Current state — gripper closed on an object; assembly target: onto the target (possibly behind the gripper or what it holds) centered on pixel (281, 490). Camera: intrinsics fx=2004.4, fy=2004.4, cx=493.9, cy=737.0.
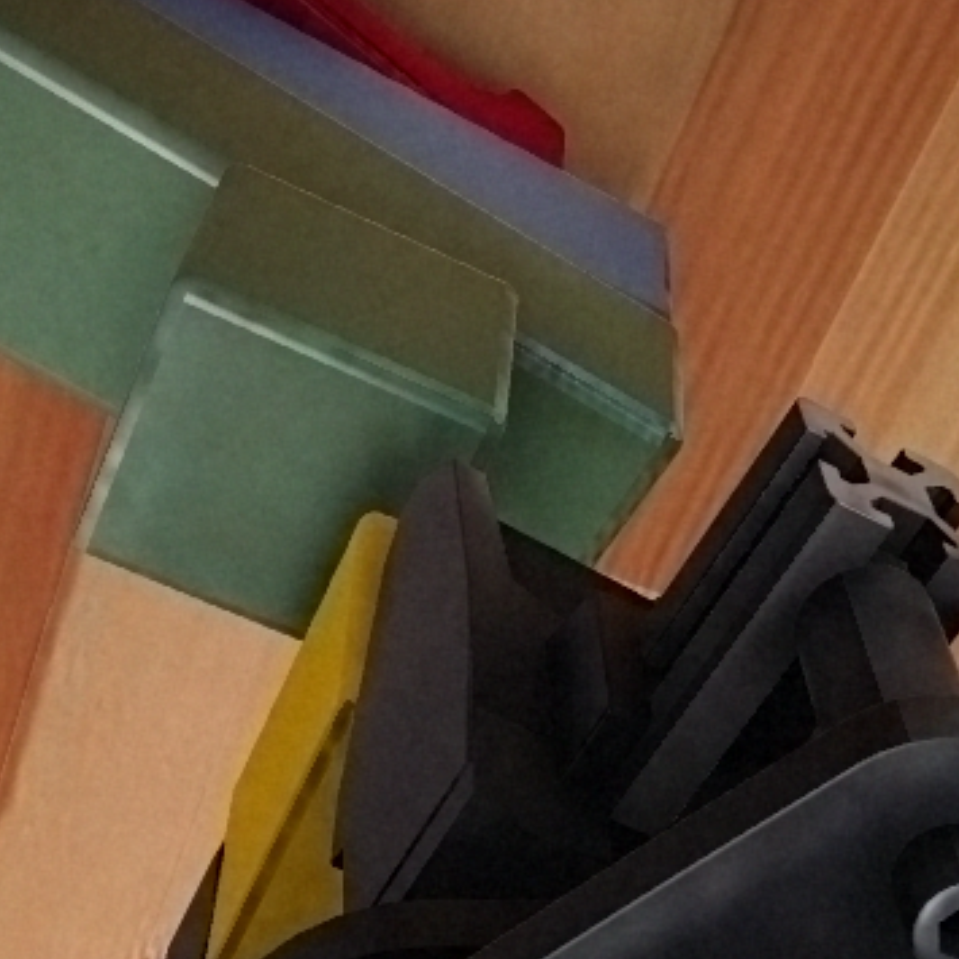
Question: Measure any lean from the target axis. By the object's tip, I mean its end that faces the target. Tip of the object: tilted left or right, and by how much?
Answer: Left by 3°
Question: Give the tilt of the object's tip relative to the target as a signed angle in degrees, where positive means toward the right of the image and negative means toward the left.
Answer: -3°
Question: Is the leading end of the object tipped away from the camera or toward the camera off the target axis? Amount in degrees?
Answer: 1 degree away
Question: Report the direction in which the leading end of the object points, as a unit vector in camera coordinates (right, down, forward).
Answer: [0.00, -0.57, 0.82]
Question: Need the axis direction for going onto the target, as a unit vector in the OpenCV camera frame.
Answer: [0.06, -0.58, 0.81]
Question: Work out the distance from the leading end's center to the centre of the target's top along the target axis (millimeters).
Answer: 18.7
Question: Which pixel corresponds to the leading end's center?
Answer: (465, 717)
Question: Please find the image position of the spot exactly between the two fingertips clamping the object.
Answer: (426, 735)
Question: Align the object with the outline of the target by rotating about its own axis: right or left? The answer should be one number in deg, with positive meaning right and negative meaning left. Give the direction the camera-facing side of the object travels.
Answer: 0
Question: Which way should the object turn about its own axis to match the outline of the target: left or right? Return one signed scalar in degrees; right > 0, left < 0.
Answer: 0
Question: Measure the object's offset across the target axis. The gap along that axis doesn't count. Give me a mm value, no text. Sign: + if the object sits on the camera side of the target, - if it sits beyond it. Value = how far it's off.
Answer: -6.0
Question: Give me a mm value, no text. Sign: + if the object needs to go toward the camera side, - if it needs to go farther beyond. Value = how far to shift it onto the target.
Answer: 6.0
